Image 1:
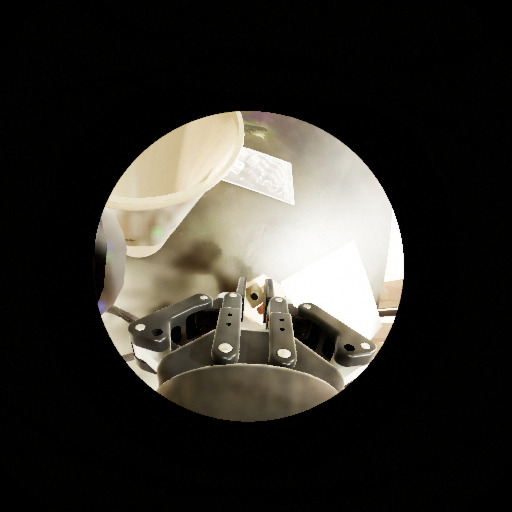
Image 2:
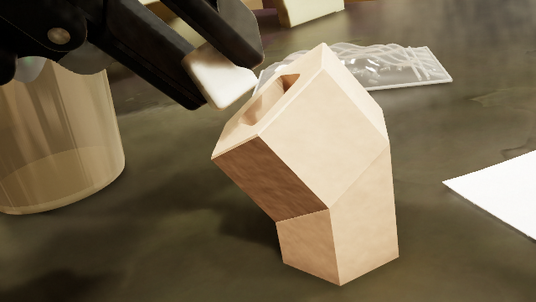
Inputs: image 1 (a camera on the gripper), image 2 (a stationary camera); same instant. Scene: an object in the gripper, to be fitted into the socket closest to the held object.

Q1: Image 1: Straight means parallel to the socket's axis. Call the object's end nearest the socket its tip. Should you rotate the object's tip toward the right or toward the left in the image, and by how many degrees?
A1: Toward the right, 7°

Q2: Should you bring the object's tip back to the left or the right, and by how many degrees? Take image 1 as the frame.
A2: The right, 7°

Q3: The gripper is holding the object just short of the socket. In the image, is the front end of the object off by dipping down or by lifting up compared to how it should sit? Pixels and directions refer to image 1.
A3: down
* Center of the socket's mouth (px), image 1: [262, 299]
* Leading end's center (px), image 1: [254, 298]
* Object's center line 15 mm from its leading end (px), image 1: [254, 295]
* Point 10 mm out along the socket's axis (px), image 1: [261, 299]
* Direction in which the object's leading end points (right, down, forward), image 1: [-0.04, 0.33, 0.94]
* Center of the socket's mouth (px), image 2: [267, 98]
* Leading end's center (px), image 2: [235, 97]
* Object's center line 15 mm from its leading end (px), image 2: [205, 53]
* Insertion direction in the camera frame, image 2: [0.67, 0.69, 0.27]
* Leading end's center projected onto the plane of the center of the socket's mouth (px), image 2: [250, 112]
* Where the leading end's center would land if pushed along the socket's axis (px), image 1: [254, 298]

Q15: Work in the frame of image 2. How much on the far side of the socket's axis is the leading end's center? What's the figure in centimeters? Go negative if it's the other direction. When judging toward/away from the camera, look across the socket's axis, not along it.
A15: 0.3

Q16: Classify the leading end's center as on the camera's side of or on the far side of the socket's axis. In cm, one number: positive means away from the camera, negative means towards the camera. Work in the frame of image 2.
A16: 0.3

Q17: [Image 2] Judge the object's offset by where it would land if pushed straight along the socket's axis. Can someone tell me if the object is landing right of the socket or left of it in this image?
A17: It's landing left of it.

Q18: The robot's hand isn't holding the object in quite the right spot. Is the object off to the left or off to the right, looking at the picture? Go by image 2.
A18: It's off to the left.
